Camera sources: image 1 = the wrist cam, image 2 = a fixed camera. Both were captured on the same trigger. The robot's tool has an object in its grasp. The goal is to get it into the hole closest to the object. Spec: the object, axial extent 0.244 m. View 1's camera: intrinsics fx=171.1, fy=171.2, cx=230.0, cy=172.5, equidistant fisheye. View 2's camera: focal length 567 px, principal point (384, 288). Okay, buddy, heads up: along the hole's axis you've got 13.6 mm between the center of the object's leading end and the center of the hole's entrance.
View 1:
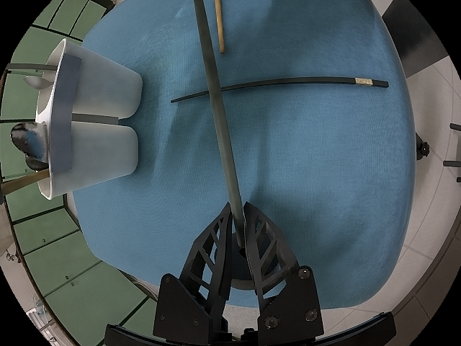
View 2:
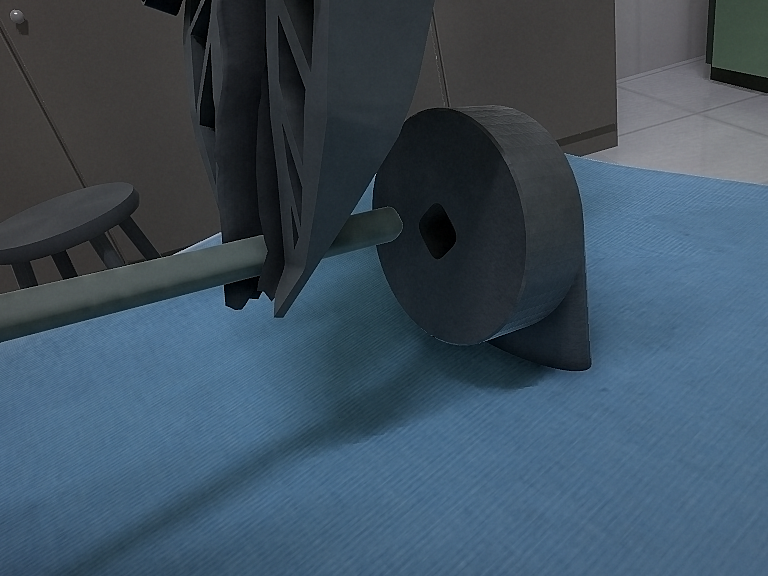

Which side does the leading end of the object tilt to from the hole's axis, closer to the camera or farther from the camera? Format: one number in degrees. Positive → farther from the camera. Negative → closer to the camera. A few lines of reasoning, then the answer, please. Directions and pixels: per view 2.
If it were straight, the object would be seen about 55° from end-on
It's seen about 54° from end-on
Its tail end leans 55 - 54 = 1° closer to the camera, so its leading end points farther from the camera
Answer: 1
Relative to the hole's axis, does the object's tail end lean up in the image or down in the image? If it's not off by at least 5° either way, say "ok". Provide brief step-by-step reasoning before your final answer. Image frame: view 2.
Leading end at (394, 222)
50 mm back along its center line: (176, 275)
If it were straight, that would be at (172, 261)
The difference has a component of 14.6 px down in the image
At about 5.55 px/mm, that's 14.6 / 5.55 = 2.6 mm
Its tail end leans asin(2.6 / 50) = 3° that way, so its leading end points up in the image
Answer: ok
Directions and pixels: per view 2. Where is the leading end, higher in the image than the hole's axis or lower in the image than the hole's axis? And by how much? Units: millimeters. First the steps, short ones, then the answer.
Leading end at (394, 222), hole at (436, 231)
Gap along the axis ≈ 13.6 mm
Pushed straight in, it lands at (440, 214)
Its miss has a component of 15.8 px up in the image
Scale that way ≈ 4.12 px/mm
Offset = 15.8 / 4.12 = 3.8 mm
Answer: 3.8 mm higher
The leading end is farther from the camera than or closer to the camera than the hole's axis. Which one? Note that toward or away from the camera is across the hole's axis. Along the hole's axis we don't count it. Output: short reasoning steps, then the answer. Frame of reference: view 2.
View 2: leading end at (394, 222), hole at (436, 231)
View 1: leading end at (243, 245), hole at (247, 251)
Let g be the gap along the axis, d the offset away from view 2's camera, and s the offset downward in view 2
s ≈ -3.8 mm
In view 2 it looks 9.1 mm out along the axis: 0.78 g + 0.63 d + 0.01 s = 9.1
In view 1 it looks -2.1 mm across the axis (right is positive): 1.0 d - 0.05 s = -2.1
Solving: g = 13.6 mm, d = -2.3 mm
Answer: Closer
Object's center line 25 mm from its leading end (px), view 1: (238, 220)
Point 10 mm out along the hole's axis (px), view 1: (246, 244)
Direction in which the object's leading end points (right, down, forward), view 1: [0.17, 0.92, 0.35]
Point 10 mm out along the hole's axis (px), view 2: (404, 237)
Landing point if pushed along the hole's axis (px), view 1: (245, 255)
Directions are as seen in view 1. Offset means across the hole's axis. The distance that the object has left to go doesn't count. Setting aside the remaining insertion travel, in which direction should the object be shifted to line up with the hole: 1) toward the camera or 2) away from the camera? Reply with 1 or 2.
2
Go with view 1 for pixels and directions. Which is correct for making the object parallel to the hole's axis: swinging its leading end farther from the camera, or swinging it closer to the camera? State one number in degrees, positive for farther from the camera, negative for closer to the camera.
3
